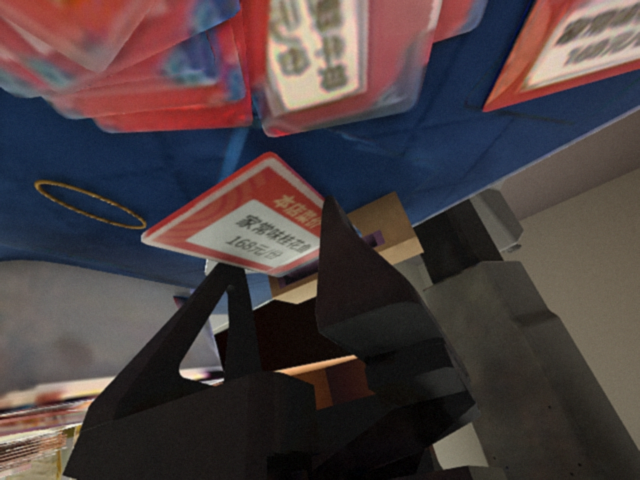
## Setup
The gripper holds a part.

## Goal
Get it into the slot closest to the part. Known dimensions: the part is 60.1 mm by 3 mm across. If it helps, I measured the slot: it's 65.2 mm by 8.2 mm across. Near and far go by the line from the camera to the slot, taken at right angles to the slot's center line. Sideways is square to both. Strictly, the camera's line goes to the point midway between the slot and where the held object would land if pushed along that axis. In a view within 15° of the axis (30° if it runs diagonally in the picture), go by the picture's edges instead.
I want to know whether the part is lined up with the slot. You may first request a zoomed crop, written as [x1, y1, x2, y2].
[150, 120, 420, 390]
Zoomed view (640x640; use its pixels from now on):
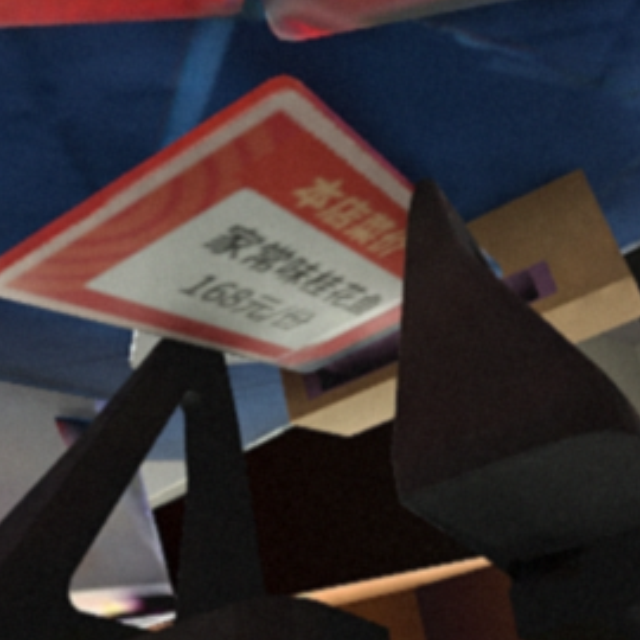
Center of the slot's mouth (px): x=420, y=333
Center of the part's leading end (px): x=400, y=323
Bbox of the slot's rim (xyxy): [315, 269, 539, 392]
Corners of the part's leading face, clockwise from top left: x=307, y=363, x=499, y=268, x=503, y=278, x=310, y=373
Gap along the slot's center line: 7.0 mm
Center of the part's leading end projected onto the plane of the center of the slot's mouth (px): x=411, y=329

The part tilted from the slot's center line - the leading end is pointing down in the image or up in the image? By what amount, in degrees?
2° up

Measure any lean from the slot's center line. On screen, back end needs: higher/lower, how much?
Higher, 2°

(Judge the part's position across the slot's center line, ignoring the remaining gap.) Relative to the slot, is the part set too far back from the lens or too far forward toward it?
Too far back from the lens, 3.0 mm.

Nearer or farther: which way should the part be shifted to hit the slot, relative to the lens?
Nearer

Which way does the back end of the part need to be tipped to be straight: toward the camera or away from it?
The back end needs to be tipped away from the camera.

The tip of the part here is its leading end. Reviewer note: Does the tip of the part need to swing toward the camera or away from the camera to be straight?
The tip needs to swing 2° toward the camera.

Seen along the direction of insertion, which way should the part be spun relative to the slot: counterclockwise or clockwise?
It should be spun clockwise.

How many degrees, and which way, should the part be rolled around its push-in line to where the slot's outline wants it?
2° clockwise.
